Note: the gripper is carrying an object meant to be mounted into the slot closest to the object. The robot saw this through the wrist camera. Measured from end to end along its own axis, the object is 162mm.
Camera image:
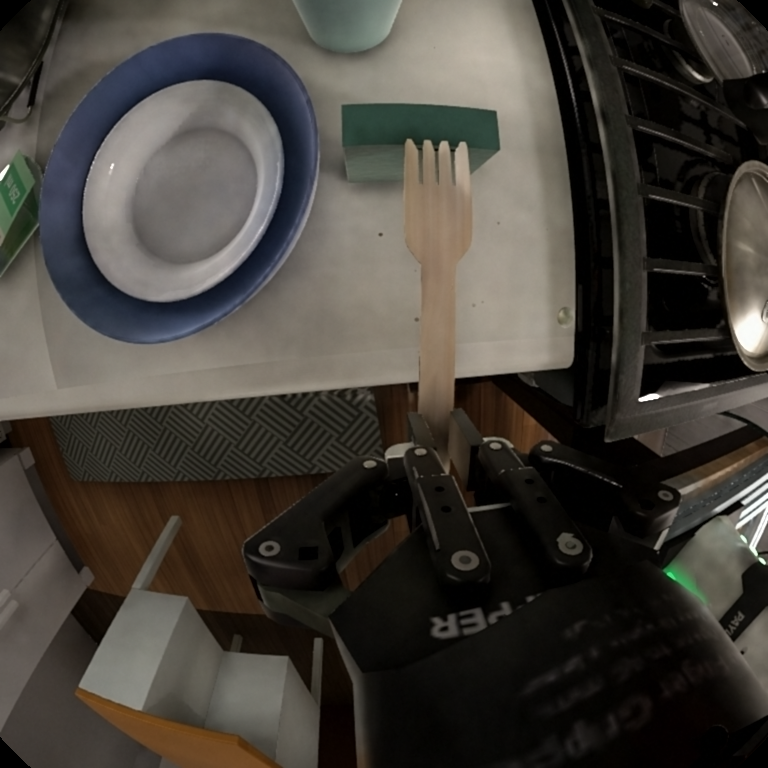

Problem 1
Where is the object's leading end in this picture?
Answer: (436, 140)
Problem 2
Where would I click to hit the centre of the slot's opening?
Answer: (435, 149)
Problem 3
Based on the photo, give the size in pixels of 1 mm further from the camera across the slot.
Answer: 0.7
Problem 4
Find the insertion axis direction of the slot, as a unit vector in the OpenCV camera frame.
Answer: [-0.04, -0.95, -0.30]
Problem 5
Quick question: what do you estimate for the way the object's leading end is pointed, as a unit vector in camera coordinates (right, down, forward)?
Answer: [-0.02, -0.93, -0.37]
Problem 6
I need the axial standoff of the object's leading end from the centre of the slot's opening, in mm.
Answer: 2
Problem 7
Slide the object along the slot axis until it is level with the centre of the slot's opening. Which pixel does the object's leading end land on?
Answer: (435, 136)
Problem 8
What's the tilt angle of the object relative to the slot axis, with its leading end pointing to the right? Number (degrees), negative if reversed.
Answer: 1
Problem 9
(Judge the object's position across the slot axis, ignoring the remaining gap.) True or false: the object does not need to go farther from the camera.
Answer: False
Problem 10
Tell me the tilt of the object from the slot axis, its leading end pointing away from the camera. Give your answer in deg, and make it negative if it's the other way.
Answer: -4
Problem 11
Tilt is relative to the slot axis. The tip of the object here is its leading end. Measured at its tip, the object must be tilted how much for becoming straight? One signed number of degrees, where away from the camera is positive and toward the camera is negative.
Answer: +4°
